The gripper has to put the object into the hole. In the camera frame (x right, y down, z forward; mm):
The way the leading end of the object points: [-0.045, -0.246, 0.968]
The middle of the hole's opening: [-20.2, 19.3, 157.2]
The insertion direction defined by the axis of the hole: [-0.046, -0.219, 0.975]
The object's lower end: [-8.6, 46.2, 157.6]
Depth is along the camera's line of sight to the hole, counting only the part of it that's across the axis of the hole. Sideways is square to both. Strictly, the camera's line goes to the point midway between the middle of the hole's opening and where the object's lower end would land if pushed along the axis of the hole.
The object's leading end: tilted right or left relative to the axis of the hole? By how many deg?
0 deg
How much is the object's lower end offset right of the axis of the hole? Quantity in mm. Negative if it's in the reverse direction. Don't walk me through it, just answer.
14.3
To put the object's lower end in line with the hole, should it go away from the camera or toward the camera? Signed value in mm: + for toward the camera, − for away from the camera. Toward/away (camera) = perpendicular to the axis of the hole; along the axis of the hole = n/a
24.8
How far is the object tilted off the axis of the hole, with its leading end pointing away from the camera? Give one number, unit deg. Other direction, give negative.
-2
